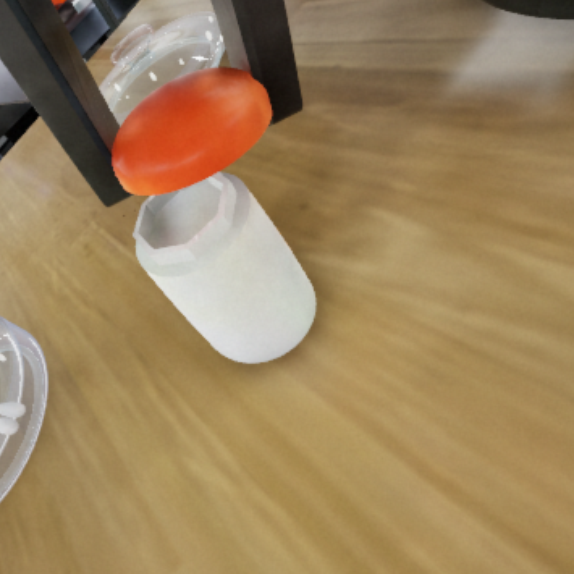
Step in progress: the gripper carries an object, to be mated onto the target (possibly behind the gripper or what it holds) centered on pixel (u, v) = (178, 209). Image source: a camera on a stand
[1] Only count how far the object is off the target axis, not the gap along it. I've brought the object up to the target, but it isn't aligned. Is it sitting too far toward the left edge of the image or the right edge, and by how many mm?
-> The right edge, 9.0 mm

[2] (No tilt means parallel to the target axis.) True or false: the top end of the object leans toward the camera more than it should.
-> False

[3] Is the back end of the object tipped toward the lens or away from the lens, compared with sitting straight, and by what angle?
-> Away from the lens, 8.9°

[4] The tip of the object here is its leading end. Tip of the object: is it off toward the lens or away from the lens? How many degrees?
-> Toward the lens, 8.9°

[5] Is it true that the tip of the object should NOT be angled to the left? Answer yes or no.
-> yes

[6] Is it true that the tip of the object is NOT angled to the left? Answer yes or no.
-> no

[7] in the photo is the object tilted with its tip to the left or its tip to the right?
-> left
